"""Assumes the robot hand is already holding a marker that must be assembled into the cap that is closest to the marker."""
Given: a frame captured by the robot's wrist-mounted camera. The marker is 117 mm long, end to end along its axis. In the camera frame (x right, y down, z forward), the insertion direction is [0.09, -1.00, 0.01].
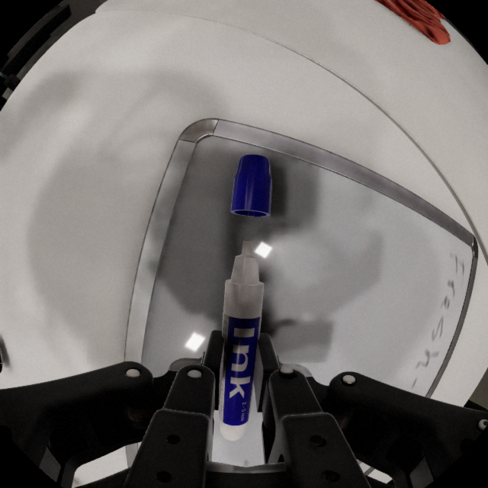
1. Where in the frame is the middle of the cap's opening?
[250, 213]
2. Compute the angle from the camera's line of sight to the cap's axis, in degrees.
81 degrees
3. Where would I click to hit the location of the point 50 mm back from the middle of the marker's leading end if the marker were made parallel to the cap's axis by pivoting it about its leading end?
[238, 344]
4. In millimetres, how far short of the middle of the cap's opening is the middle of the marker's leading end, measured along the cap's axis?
12.9 mm
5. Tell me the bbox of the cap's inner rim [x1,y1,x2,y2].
[234, 210, 266, 216]
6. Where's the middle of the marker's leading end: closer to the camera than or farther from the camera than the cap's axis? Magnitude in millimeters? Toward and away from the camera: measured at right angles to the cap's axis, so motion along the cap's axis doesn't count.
Can't tell exactly from this view: probably between 8.0 mm closer and 5.0 mm farther. I'd look again from closer, or from another side.
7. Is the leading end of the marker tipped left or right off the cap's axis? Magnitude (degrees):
Left, 1 degree
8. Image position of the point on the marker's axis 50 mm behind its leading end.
[239, 345]
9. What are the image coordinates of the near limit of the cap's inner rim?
[250, 210]
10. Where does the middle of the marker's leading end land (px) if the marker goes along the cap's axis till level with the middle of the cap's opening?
[250, 212]
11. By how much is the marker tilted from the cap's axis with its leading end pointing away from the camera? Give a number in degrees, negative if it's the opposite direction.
+1
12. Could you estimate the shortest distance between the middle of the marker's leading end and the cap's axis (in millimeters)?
2.3 mm
